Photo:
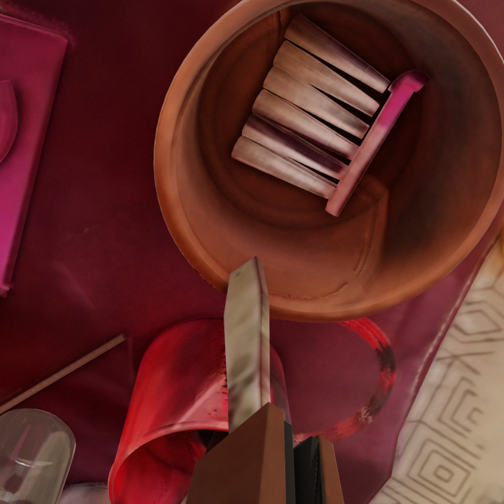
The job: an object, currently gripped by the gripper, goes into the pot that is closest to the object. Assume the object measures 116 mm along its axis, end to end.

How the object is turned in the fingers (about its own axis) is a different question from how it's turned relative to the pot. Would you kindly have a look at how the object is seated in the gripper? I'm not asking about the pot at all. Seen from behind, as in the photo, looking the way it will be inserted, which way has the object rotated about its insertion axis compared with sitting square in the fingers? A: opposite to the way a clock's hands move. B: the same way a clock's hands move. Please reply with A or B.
B
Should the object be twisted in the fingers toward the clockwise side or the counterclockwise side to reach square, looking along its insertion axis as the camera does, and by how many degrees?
the counterclockwise side, 12 degrees
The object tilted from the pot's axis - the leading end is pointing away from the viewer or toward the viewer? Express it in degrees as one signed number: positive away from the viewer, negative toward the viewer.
0
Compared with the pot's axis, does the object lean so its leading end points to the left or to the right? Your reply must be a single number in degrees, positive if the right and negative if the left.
1
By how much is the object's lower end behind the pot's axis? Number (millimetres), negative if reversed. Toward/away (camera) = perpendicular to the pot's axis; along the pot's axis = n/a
26
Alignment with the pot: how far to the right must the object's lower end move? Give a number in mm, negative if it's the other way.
38
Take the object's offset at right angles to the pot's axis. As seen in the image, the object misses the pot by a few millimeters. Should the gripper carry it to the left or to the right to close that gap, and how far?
To the right, 38 mm
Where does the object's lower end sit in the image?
(246, 267)
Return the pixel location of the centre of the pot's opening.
(332, 174)
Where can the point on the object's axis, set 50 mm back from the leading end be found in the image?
(248, 347)
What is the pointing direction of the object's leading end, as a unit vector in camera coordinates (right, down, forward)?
[0.02, -0.49, 0.87]
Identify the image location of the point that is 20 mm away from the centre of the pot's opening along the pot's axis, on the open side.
(342, 194)
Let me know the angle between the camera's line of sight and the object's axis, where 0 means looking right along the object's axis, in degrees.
28°
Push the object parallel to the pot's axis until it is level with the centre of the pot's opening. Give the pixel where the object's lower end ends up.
(245, 263)
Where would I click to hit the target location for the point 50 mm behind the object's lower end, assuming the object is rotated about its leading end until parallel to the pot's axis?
(249, 346)
